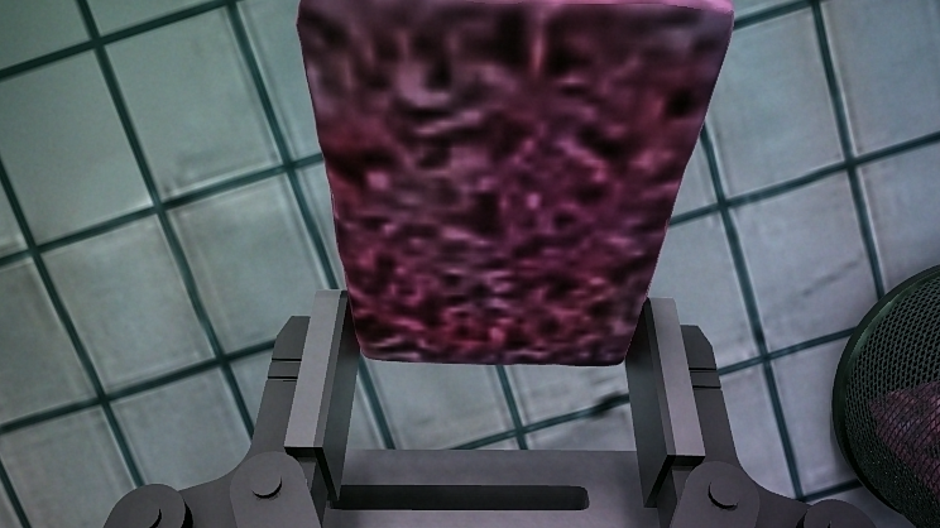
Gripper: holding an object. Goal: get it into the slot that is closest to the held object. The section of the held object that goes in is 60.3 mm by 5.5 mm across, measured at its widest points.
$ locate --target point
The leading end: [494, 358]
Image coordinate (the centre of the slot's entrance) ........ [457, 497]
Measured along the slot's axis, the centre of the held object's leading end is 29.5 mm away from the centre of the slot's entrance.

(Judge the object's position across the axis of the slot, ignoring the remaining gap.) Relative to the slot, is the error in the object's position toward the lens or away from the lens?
Away from the lens

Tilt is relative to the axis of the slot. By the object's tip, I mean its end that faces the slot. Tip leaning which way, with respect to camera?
Away from the camera.

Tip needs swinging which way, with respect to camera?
Toward the camera.

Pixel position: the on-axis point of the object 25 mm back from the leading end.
[497, 290]

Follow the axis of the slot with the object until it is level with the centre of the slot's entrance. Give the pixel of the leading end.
[490, 440]

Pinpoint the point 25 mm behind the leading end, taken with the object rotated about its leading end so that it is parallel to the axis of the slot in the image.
[497, 273]
